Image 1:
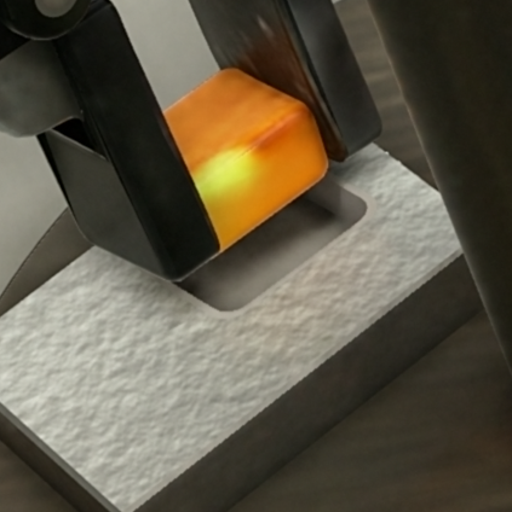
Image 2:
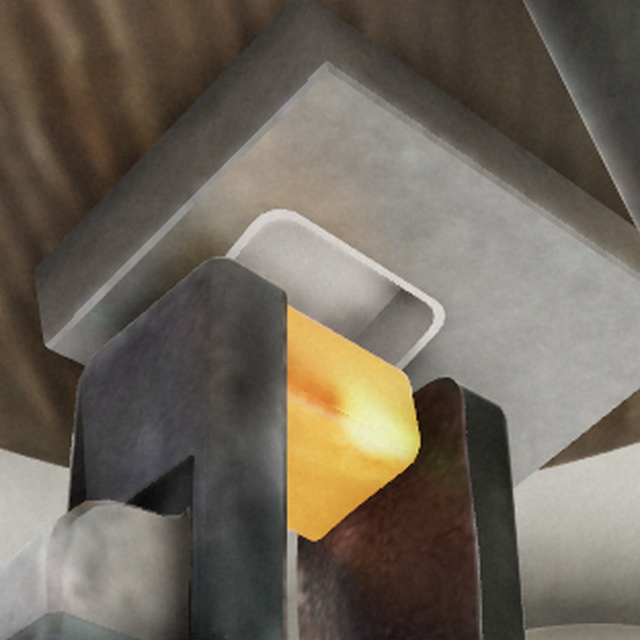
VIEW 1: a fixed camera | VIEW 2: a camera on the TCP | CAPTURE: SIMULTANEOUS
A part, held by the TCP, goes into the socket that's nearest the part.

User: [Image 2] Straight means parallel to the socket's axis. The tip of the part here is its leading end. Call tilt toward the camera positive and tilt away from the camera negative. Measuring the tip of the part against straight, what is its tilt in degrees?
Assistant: +2°

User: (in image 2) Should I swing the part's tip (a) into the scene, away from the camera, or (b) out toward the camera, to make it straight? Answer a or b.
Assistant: a

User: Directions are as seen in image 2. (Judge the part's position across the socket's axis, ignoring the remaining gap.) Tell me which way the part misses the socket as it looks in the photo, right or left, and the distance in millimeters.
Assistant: Left, 3.3 millimeters

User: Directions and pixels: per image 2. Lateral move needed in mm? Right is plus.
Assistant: 3.3 mm

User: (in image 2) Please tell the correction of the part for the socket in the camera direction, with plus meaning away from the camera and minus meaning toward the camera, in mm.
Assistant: -2.2 mm

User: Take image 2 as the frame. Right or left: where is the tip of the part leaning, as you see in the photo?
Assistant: right
